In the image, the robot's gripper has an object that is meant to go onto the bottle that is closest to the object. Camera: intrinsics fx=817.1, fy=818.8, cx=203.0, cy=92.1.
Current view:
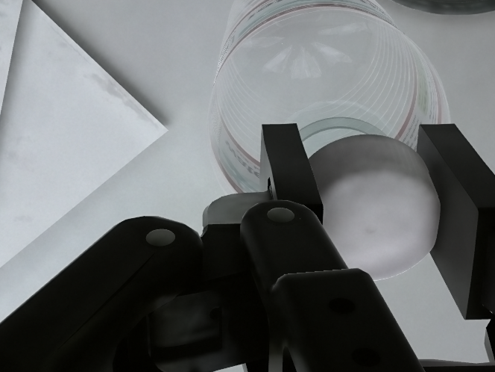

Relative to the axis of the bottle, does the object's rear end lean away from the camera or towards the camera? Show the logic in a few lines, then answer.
If it were straight, the object would be seen about 23° from end-on
It's seen about 37° from end-on
Its rear end leans 37 - 23 = 14° away from the camera, so its leading end points towards the camera
=> Away
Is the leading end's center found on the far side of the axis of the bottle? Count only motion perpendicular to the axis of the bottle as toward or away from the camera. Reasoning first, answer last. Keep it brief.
Leading end at (361, 193), bottle at (339, 181)
Gap along the axis ≈ 14.5 mm
Pushed straight on, it lands at (352, 168)
Its miss has a component of 9.0 px towards the camera
Scale that way ≈ 4.37 px/mm
Offset = 9.0 / 4.37 = 2.1 mm
=> No
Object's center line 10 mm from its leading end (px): (370, 225)
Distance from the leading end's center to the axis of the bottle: 4.1 mm
